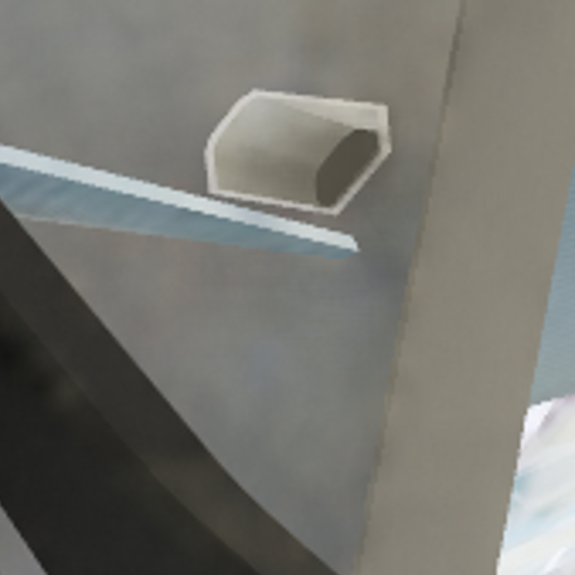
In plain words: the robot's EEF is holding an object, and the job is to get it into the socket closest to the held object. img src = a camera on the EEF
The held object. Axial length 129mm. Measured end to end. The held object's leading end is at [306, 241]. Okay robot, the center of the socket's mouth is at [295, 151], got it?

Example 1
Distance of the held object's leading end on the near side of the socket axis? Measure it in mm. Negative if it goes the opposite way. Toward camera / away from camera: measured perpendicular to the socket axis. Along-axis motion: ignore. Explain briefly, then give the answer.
Leading end at [306, 241], socket at [295, 151]
Gap along the axis ≈ 5.5 mm
Pushed straight in, it lands at [342, 250]
Its miss has a component of 73.0 px to the near side
Scale that way ≈ 10.63 px/mm
Offset = 73.0 / 10.63 = 6.9 mm
So: 6.9
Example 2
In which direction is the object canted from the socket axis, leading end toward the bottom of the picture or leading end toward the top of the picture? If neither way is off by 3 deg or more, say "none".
none
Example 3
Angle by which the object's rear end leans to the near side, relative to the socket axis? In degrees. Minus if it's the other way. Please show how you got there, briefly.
If it were straight, the object would be seen about 33° from end-on
It's seen about 27° from end-on
Its rear end leans 33 - 27 = 6° to the near side, so its leading end points to the far side
So: 6
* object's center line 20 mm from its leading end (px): [178, 216]
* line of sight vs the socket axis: 33 deg
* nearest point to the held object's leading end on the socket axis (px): [258, 140]
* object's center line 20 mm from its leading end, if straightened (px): [158, 204]
